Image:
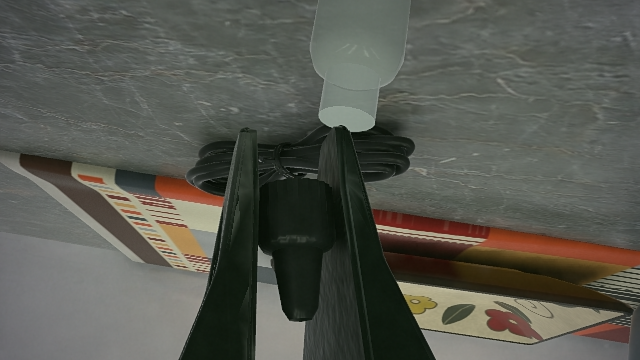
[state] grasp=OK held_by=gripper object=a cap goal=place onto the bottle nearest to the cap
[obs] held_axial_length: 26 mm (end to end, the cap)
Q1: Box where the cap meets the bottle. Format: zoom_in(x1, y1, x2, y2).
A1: zoom_in(110, 30, 440, 360)
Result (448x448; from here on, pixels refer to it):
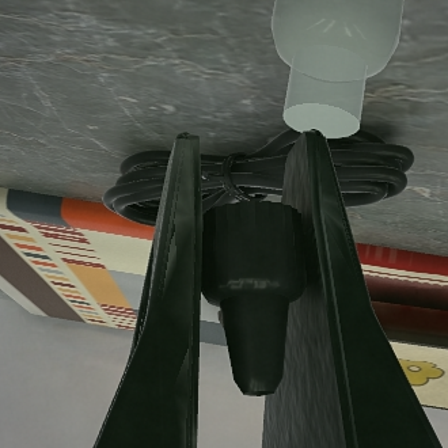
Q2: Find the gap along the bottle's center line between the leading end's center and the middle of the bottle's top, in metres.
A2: 0.0159 m
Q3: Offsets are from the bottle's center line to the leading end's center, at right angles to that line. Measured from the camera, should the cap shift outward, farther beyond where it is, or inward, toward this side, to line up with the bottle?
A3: Inward
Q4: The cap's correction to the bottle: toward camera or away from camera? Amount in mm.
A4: Toward camera, 3.4 mm.
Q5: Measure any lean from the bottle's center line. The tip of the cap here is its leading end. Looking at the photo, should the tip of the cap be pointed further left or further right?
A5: It should be pointed further right.
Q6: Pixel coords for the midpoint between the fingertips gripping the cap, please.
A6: (237, 167)
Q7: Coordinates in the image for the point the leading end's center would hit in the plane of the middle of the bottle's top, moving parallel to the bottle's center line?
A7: (267, 122)
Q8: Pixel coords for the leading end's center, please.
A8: (250, 218)
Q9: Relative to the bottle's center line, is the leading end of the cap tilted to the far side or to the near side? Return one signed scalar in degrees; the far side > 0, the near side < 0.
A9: +2
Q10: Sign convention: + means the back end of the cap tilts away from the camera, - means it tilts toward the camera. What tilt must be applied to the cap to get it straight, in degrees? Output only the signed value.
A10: +2
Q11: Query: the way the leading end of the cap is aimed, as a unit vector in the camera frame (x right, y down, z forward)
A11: [-0.06, -0.93, 0.36]
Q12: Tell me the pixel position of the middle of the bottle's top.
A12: (321, 121)
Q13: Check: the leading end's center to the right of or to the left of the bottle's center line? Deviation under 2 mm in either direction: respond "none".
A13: left
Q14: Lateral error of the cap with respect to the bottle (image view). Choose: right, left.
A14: Left
